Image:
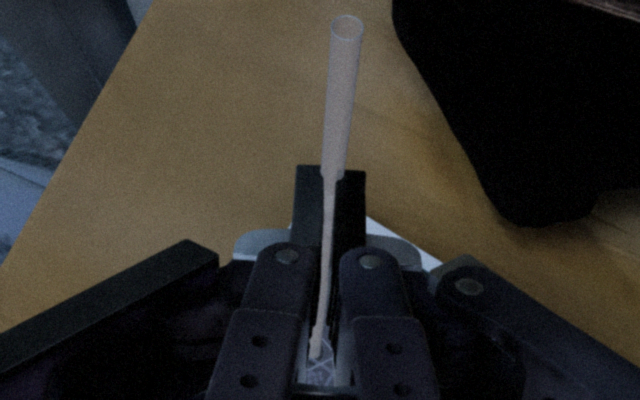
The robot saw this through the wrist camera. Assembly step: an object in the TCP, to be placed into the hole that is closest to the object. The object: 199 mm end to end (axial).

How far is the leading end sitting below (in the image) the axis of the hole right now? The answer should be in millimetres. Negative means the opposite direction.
+1.0
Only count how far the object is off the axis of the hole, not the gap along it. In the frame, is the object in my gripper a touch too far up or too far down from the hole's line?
down
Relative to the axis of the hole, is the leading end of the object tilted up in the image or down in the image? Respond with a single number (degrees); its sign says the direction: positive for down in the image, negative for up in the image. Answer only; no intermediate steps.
+14
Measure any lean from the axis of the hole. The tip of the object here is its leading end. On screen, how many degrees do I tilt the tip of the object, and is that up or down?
14°, up
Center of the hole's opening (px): (313, 349)
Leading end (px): (313, 351)
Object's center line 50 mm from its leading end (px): (317, 310)
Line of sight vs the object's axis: 17°
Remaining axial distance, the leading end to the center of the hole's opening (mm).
Can't tell exactly from nearly end-on: about 0 to 11 mm. A look from the side would settle it.
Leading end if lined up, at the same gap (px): (313, 348)
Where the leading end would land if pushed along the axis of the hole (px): (313, 351)
